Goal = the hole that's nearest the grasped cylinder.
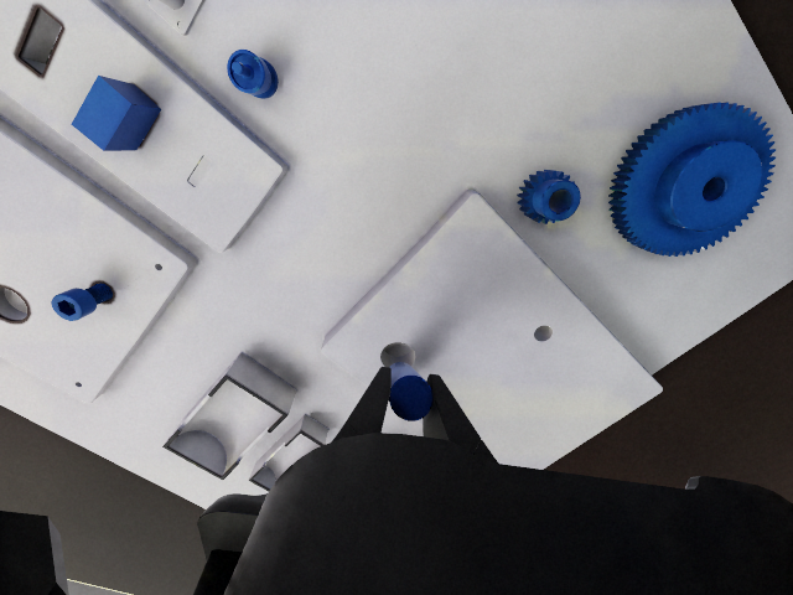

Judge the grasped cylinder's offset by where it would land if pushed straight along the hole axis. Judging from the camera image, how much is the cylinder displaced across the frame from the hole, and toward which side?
1.2 mm toward the right
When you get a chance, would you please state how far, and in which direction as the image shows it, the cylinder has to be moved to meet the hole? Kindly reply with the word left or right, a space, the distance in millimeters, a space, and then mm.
left 1.2 mm
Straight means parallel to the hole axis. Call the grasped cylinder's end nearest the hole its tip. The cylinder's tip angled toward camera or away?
away
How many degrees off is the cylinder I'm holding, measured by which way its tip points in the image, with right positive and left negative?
-4°
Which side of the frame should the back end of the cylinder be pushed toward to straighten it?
Left
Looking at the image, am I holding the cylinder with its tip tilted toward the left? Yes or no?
Yes
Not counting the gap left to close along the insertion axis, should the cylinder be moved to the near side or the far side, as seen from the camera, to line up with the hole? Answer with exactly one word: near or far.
near
